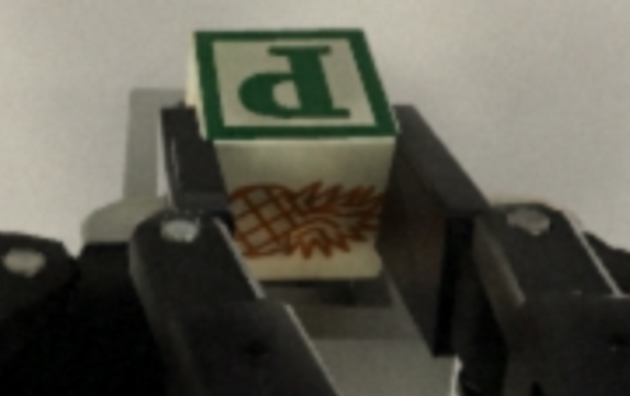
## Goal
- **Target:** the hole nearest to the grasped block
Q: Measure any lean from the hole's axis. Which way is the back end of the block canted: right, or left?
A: It's canted right.
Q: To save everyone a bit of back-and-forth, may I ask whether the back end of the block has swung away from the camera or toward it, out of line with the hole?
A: Toward
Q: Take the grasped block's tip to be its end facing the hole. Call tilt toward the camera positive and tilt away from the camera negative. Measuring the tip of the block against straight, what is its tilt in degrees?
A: -15°
